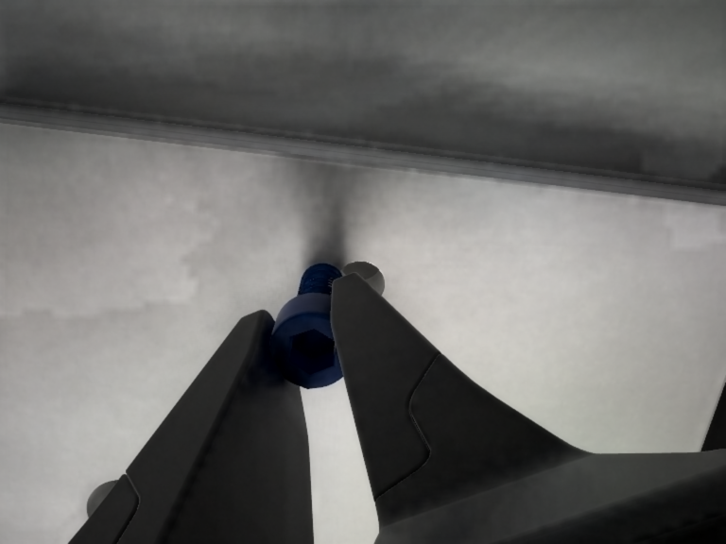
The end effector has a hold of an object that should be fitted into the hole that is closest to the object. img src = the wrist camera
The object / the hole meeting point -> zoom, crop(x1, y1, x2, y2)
crop(200, 180, 440, 420)
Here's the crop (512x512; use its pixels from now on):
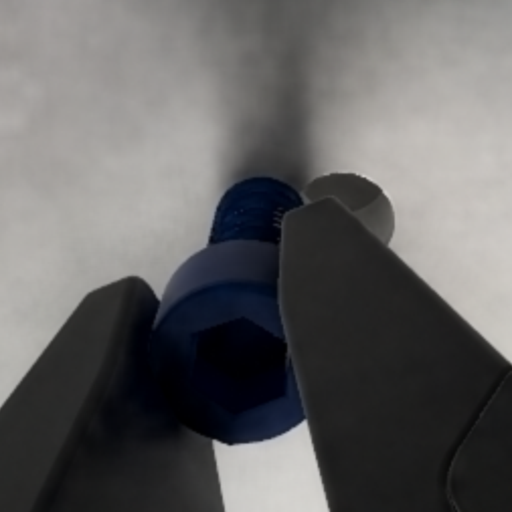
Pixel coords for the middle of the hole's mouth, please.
(342, 222)
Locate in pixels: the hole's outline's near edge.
(346, 173)
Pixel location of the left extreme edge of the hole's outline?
(290, 218)
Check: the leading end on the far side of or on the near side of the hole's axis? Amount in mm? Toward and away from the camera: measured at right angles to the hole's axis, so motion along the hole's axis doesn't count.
0.0 mm
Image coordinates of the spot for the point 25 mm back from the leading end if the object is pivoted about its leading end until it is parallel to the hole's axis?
(242, 346)
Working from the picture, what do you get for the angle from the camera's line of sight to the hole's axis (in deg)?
21°
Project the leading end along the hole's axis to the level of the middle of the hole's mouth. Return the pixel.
(262, 215)
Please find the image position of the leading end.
(261, 217)
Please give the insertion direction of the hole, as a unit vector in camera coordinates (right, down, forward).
[0.00, -0.35, 0.94]
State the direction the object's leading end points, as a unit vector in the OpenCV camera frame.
[0.00, -0.34, 0.94]
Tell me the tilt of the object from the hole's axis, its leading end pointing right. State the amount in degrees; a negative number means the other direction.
0
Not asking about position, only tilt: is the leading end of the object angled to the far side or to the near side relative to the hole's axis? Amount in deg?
0°
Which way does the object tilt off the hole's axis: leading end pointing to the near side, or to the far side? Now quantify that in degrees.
0°
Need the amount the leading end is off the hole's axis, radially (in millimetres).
7.0 mm
